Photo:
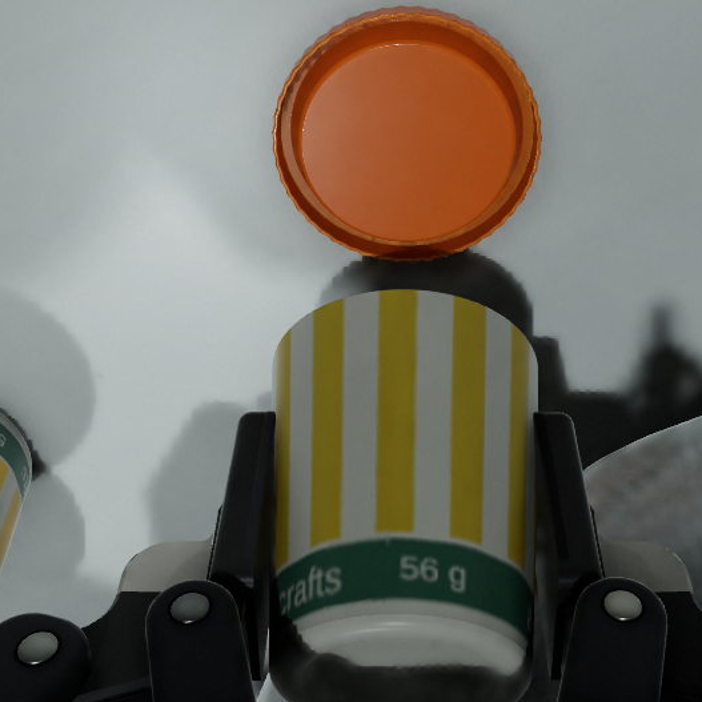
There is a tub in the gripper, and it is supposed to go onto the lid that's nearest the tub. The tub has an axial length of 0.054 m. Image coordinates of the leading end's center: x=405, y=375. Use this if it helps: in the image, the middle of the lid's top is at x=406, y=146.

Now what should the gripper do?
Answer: Swing the tub's rear end 19 deg toward the viewer, pivoting on its leading end. Move the tub 28.3 mm toward the viewer. Then push it straight on.

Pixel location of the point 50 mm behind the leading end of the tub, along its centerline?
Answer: x=400, y=656

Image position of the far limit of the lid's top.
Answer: x=405, y=244

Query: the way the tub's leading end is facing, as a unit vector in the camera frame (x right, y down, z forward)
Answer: [0.01, -0.72, 0.69]

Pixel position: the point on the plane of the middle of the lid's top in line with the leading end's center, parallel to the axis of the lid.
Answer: x=406, y=276

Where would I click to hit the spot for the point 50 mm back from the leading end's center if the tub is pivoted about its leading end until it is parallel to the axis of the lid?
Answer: x=402, y=585

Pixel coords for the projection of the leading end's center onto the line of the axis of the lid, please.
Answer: x=405, y=231
